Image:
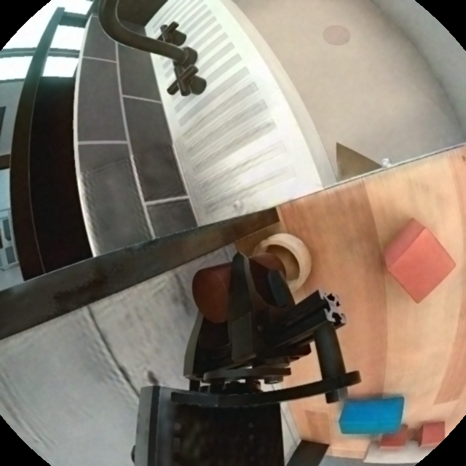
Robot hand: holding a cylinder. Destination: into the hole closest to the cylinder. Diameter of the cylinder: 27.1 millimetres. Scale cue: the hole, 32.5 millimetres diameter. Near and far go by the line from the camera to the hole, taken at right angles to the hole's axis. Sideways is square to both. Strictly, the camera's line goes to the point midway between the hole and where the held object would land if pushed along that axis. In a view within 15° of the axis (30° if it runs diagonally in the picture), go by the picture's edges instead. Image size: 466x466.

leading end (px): (268, 273)
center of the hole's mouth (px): (276, 268)
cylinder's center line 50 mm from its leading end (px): (209, 296)
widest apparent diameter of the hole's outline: 49 px
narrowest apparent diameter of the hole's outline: 41 px
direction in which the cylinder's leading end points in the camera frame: [0.67, -0.08, 0.73]
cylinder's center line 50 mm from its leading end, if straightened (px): (219, 312)
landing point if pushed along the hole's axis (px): (272, 269)
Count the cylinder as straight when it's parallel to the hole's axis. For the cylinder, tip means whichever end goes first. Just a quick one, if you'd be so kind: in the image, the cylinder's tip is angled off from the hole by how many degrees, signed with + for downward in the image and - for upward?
+10°
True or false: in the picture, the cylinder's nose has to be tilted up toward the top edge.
True
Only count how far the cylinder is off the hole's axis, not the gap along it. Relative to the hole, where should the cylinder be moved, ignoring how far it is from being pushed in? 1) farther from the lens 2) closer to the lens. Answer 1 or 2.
2
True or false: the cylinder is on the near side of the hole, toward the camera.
False
